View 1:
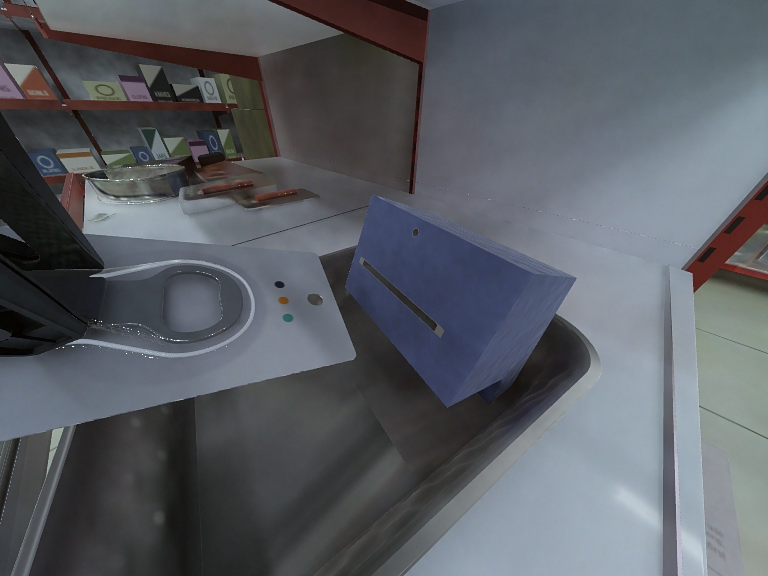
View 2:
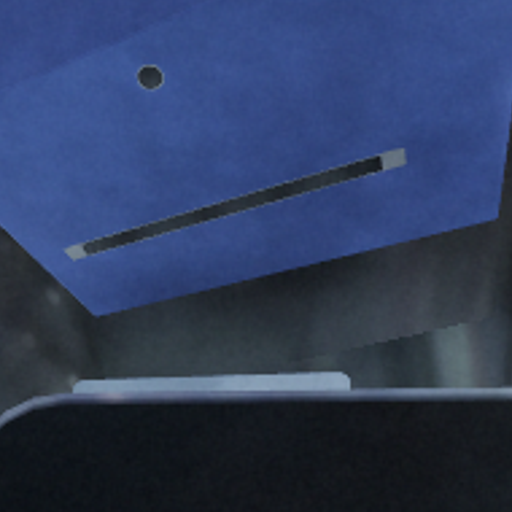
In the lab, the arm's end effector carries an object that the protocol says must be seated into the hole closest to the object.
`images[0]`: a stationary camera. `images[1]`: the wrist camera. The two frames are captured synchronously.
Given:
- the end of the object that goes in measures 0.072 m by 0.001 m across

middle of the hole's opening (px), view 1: (393, 289)
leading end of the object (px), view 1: (334, 298)
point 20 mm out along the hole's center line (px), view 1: (366, 289)
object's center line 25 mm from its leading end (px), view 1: (287, 300)
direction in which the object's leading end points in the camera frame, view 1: [0.78, -0.01, 0.63]
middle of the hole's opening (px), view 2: (218, 210)
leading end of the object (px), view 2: (210, 376)
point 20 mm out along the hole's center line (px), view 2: (218, 295)
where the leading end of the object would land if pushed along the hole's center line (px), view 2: (209, 241)
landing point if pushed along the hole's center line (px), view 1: (383, 297)
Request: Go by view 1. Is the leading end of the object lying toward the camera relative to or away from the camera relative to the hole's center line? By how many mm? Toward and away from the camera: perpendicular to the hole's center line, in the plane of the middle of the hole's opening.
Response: 9.9 mm away
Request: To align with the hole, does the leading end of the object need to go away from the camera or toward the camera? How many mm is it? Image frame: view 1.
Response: 9.9 mm toward
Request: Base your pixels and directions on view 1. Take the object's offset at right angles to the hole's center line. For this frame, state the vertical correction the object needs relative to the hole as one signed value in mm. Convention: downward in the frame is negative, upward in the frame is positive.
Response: +4.7 mm
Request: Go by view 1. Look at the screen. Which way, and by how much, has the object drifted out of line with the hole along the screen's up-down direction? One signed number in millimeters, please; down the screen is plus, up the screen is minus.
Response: +4.7 mm
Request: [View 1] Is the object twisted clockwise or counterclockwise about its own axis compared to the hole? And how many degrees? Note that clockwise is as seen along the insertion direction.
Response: 19.2 degrees clockwise
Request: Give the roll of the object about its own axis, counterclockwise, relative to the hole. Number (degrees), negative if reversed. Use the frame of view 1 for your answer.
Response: -19.2
